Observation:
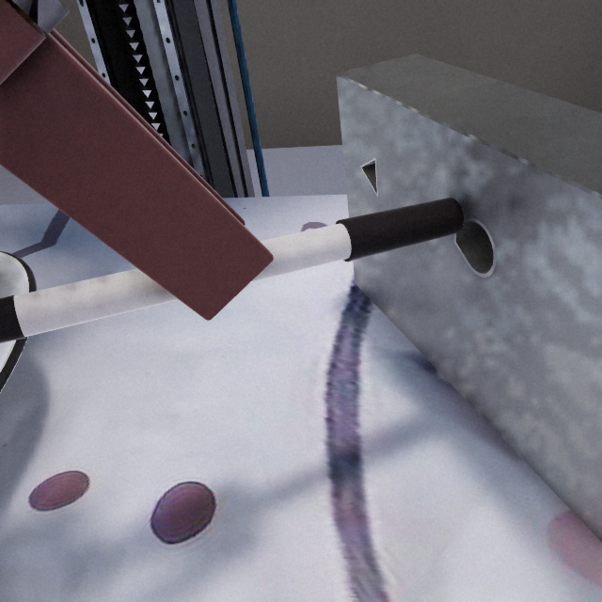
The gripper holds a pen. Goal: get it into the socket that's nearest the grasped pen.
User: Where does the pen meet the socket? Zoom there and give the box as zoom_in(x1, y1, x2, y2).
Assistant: zoom_in(310, 100, 540, 330)
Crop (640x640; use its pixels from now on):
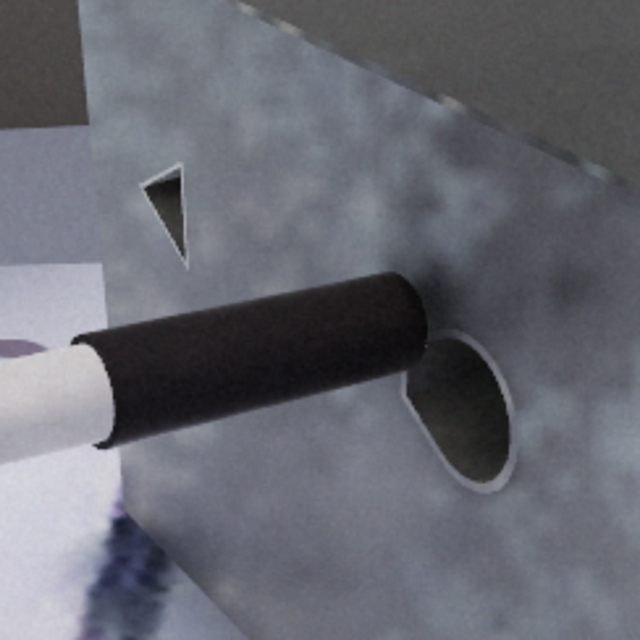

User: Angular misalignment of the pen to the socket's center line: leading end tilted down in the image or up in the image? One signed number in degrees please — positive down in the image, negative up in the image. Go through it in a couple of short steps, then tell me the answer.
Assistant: Leading end at (396, 316)
30 mm back along its center line: (125, 379)
If it were straight, that would be at (124, 404)
The difference has a component of 23.1 px up in the image
At about 10.63 px/mm, that's 23.1 / 10.63 = 2.2 mm
Its tail end leans asin(2.2 / 30) = 4° that way, so its leading end points down in the image
So: 4

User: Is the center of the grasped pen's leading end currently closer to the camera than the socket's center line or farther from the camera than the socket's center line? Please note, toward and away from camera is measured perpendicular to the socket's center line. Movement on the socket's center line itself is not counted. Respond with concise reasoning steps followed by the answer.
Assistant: Leading end at (396, 316), socket at (456, 405)
Gap along the axis ≈ 2.0 mm
Pushed straight in, it lands at (414, 311)
Its miss has a component of 11.2 px farther from the camera
Scale that way ≈ 5.41 px/mm
Offset = 11.2 / 5.41 = 2.1 mm
So: farther

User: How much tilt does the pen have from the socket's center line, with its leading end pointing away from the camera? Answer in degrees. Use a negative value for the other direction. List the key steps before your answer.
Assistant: Leading end at (396, 316)
30 mm back along its center line: (125, 379)
If it were straight, that would be at (124, 404)
The difference has a component of 7.3 px closer to the camera
At about 3.82 px/mm, that's 7.3 / 3.82 = 1.9 mm
Its tail end leans asin(1.9 / 30) = 4° that way, so its leading end points farther from the camera
So: 4

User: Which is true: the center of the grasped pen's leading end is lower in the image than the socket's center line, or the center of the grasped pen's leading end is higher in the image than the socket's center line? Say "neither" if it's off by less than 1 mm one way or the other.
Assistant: higher

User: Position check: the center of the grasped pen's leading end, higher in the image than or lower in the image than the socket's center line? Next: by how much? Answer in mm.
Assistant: 10.2 mm higher

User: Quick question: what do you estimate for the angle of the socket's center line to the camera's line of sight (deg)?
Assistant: 59

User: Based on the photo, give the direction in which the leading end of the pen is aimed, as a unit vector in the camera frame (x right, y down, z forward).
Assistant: [0.92, -0.24, 0.31]
